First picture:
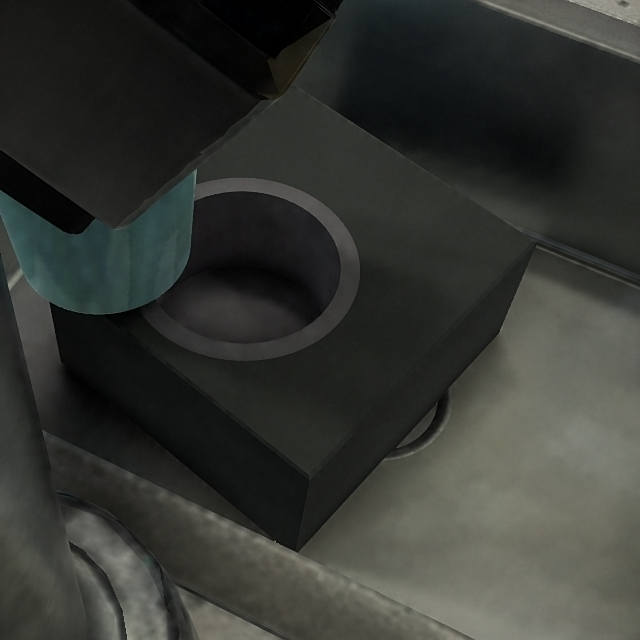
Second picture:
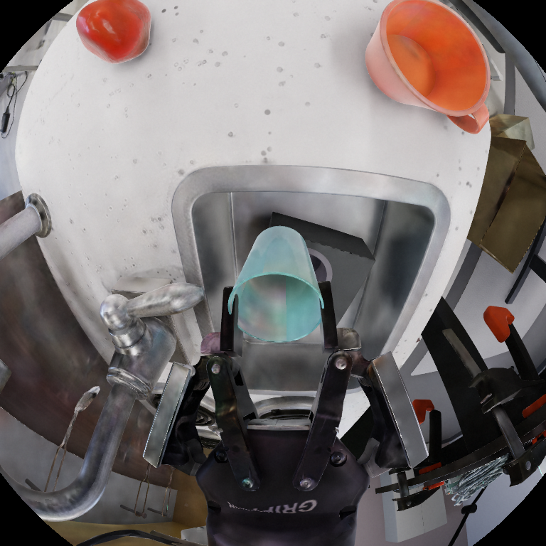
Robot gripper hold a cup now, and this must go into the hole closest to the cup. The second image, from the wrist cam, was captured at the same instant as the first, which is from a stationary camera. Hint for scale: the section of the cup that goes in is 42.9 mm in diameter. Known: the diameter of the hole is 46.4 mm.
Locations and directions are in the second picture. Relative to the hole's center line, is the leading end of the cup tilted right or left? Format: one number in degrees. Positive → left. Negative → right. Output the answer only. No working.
0
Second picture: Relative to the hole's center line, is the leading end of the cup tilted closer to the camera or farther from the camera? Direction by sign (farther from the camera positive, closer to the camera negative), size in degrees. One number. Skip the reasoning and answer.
1
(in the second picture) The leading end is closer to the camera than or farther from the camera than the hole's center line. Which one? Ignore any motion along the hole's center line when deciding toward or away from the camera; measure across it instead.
Closer
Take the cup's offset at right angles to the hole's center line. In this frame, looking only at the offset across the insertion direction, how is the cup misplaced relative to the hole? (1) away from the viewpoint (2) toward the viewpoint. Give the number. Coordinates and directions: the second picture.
2
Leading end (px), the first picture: (106, 248)
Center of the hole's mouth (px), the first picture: (244, 263)
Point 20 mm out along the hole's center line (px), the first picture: (248, 207)
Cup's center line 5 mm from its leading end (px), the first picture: (104, 234)
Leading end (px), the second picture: (280, 249)
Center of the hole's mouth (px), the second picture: (298, 276)
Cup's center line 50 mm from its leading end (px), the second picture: (278, 291)
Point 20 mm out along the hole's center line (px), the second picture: (300, 292)
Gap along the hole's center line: 6 mm
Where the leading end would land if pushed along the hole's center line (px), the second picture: (280, 246)
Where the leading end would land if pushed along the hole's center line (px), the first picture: (107, 264)
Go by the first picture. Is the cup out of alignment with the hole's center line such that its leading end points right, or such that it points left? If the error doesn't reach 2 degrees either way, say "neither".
neither
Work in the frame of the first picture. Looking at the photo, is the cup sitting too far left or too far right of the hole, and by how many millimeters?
Too far left, 32 mm
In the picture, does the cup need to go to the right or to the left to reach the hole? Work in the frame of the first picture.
It needs to go to the right.
